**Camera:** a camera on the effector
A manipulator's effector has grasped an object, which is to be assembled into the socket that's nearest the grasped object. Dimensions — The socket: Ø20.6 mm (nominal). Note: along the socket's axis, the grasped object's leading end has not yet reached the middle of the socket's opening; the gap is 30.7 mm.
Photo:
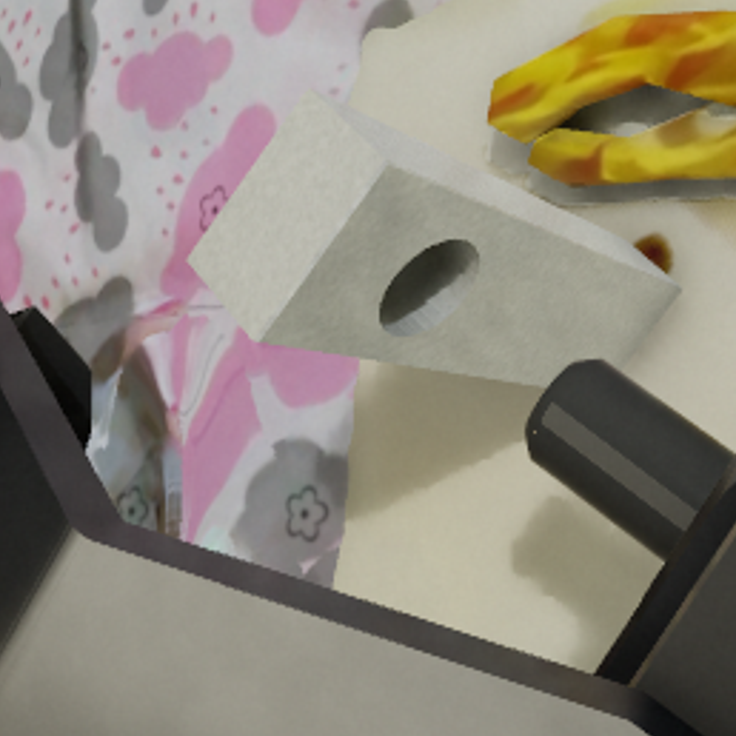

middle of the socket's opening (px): (431, 288)
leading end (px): (553, 397)
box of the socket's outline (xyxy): [379, 239, 479, 336]
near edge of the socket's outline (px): (405, 263)
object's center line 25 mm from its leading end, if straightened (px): (663, 508)

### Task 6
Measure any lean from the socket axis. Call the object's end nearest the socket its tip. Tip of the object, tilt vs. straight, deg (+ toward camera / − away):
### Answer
11.1°

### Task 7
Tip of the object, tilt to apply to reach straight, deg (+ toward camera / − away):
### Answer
-11.1°

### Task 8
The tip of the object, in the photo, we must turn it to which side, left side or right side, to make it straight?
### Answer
right
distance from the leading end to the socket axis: 0.002 m
